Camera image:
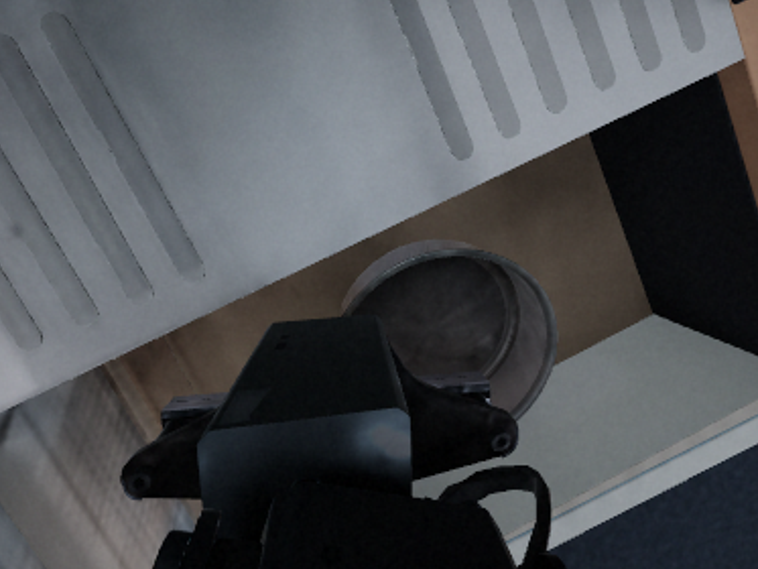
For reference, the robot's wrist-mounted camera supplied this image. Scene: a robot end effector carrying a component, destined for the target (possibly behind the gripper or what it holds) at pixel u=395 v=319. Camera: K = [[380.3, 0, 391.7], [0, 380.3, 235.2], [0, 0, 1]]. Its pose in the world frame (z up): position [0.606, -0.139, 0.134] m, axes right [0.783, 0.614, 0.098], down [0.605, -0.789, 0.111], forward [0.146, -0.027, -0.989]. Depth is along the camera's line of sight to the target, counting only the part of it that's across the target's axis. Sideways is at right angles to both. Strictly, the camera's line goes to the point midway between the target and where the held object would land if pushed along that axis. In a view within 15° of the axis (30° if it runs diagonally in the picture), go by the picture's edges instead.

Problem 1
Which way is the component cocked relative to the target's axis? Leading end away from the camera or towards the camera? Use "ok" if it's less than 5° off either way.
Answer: Towards

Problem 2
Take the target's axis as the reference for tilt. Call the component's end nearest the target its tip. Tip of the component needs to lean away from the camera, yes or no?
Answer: Yes

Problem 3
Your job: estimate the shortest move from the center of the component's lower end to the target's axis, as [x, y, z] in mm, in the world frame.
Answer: [2.9, -19.9, 0.0]

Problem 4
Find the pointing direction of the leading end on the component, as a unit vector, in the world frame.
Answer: [-0.17, 0.10, -0.98]

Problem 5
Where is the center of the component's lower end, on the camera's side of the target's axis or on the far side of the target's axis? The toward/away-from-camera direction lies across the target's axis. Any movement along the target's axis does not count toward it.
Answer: Camera's side

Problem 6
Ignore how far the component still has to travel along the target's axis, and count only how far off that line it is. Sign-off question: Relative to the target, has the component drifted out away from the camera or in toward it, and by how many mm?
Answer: In toward the camera, 12.2 mm

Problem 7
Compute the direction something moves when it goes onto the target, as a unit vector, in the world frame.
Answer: [0.00, 0.00, -1.00]

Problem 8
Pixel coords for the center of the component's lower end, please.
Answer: [429, 325]

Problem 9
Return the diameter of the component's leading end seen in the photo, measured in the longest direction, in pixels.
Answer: 180 px

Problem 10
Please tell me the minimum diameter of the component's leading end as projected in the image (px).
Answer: 154 px

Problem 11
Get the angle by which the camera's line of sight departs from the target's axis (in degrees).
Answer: 20°

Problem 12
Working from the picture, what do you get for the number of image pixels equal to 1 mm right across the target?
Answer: 1.6

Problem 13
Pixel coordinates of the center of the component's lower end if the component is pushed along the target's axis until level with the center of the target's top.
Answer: [410, 292]

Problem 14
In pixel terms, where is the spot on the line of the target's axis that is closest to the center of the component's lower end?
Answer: [408, 360]
